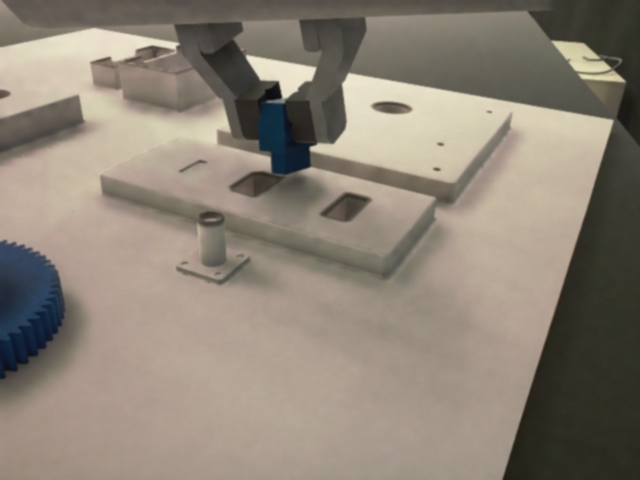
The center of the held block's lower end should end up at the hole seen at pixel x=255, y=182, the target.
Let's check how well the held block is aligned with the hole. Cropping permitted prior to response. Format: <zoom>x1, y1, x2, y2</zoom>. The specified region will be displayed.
<zoom>150, 40, 350, 240</zoom>
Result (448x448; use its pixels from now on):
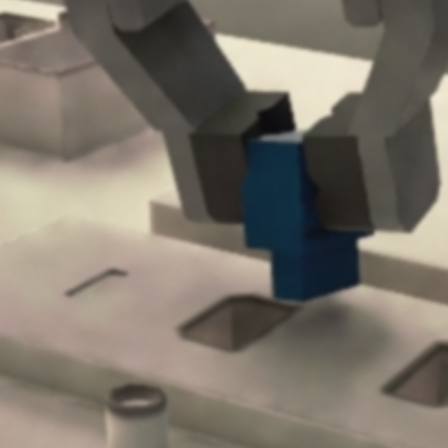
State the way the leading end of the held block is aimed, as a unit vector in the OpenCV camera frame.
[0.03, 0.95, 0.30]
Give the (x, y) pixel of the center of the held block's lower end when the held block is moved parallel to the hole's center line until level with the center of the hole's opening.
[312, 311]
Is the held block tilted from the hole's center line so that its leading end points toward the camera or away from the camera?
toward
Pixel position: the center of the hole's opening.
[236, 319]
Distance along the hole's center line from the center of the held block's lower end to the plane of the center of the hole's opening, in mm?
3.6 mm
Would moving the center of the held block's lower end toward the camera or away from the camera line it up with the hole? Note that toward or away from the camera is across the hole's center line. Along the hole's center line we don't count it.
toward
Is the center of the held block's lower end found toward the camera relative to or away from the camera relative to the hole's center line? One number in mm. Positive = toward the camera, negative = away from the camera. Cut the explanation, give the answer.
-4.1
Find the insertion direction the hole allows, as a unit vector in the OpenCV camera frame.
[-0.05, 0.87, 0.49]
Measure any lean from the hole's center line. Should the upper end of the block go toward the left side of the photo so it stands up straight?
No
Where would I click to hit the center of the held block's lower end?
[313, 291]
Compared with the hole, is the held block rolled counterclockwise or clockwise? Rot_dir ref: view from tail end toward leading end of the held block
clockwise
